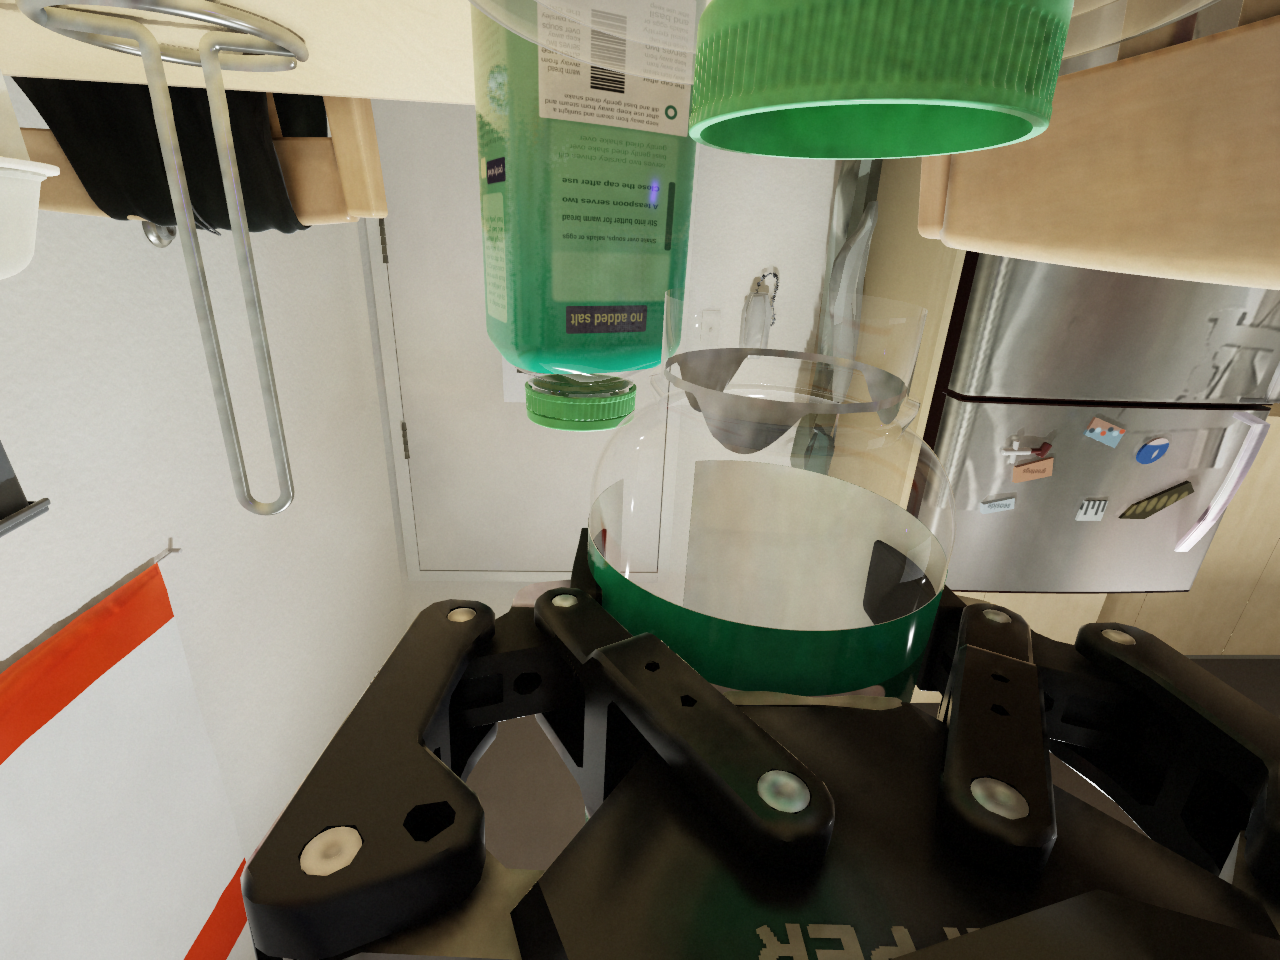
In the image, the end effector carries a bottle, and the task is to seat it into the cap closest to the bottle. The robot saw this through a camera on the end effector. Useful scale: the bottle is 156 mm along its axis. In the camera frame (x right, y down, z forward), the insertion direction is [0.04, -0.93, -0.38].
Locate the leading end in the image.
(791, 298)
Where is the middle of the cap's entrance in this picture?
(854, 134)
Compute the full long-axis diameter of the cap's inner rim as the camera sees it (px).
330 px
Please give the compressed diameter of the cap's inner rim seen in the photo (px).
55 px
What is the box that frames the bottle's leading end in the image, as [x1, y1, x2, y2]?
[666, 285, 928, 318]
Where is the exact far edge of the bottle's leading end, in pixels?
(795, 288)
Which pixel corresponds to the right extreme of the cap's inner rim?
(1026, 135)
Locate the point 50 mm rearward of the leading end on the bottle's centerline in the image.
(760, 521)
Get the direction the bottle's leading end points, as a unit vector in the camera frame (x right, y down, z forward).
[0.04, -0.92, -0.40]
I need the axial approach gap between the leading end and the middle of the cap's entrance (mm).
28.9 mm
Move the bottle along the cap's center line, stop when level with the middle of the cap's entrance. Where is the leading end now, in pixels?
(813, 133)
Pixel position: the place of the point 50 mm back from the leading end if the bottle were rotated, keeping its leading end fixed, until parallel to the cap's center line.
(761, 523)
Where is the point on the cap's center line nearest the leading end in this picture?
(828, 301)
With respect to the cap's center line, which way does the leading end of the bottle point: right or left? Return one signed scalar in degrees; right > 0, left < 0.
0.3
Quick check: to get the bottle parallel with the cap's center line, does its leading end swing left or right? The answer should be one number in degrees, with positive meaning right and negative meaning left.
-0.3
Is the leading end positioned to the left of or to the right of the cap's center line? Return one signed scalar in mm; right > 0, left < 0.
-7.1
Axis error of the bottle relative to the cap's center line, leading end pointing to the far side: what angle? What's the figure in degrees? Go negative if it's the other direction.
-1.3
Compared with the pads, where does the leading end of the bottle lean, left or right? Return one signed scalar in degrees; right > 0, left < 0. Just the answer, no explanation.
-0.5
